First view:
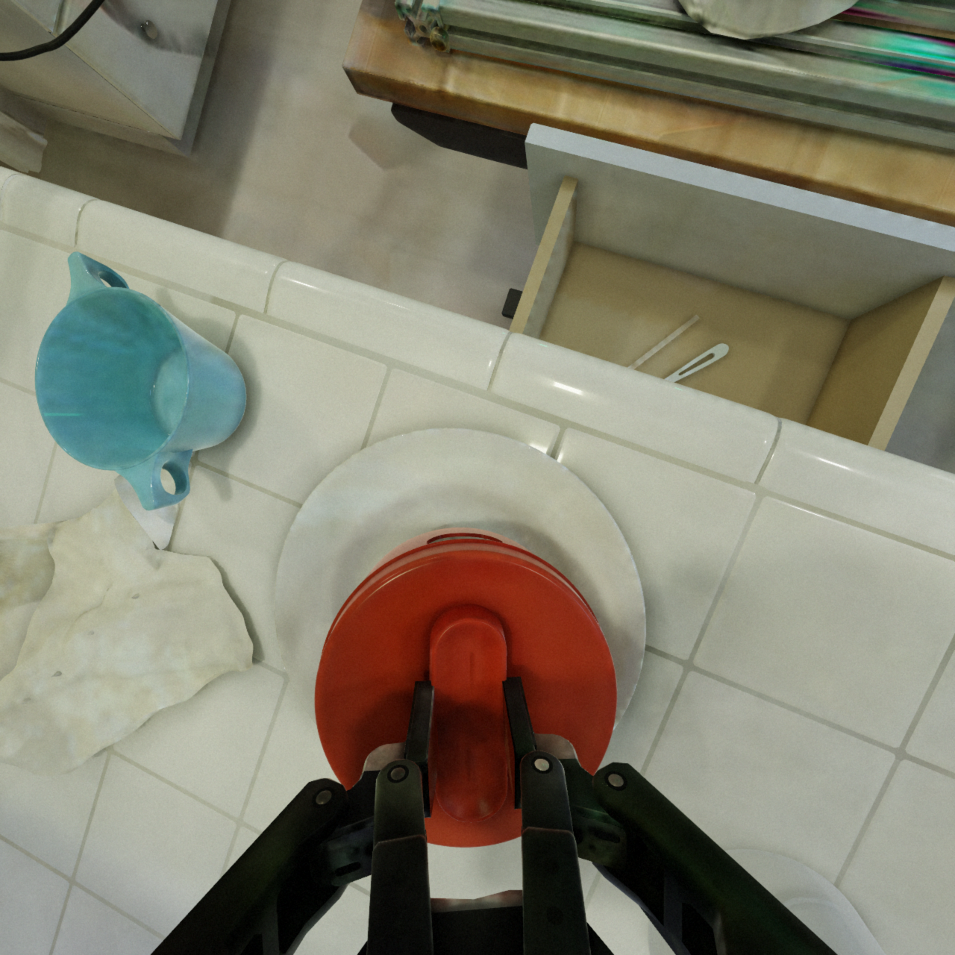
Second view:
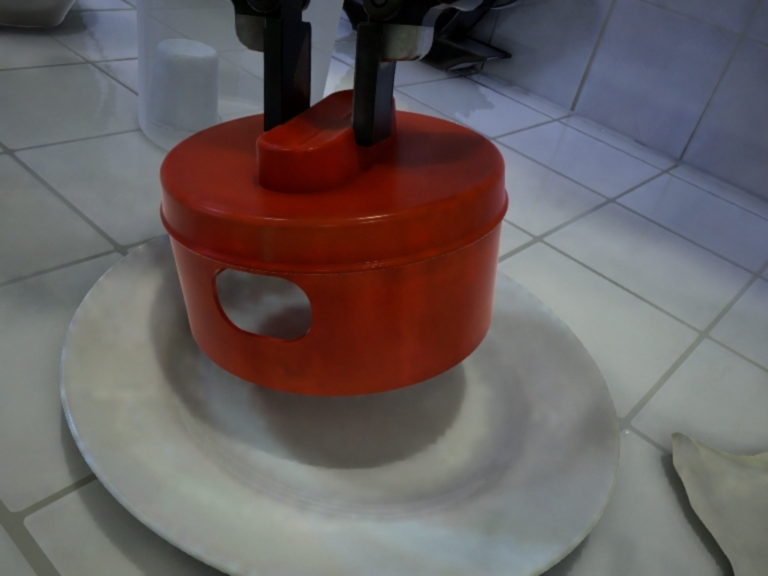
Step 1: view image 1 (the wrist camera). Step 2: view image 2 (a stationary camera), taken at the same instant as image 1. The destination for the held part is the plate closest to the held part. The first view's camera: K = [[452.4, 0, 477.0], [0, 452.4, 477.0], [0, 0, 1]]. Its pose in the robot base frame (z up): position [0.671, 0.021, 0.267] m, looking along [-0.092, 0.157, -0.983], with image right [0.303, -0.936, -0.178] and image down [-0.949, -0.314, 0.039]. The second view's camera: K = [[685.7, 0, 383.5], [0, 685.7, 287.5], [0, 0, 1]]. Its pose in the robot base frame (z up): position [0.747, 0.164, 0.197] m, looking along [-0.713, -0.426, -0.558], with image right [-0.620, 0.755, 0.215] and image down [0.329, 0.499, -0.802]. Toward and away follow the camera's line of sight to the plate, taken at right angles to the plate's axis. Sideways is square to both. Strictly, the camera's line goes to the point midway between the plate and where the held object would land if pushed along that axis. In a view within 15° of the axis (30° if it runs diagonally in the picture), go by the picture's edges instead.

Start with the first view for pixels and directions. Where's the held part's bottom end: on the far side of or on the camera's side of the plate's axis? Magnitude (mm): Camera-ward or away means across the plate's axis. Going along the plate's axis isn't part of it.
Far side, 0.9 mm
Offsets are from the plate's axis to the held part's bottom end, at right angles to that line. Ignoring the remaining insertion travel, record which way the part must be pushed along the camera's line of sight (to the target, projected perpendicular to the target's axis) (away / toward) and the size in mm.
Toward, 0.9 mm
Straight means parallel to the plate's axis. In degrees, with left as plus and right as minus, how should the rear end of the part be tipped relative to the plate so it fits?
+12.3°
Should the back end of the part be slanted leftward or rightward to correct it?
It should be slanted leftward.
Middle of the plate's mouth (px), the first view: [450, 617]
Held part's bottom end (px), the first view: [461, 640]
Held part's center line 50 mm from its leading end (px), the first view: [465, 689]
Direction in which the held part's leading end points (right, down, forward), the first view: [-0.07, -0.04, 1.00]
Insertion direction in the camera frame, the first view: [0.18, -0.04, 0.98]
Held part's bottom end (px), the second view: [343, 301]
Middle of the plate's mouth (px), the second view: [352, 348]
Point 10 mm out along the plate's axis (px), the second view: [357, 328]
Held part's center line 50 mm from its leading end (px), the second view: [337, 181]
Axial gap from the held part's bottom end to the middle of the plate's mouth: 14.5 mm
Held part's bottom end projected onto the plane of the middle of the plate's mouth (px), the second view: [337, 329]
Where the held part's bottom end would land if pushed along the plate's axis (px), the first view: [467, 630]
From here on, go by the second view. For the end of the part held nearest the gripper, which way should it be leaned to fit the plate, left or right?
right
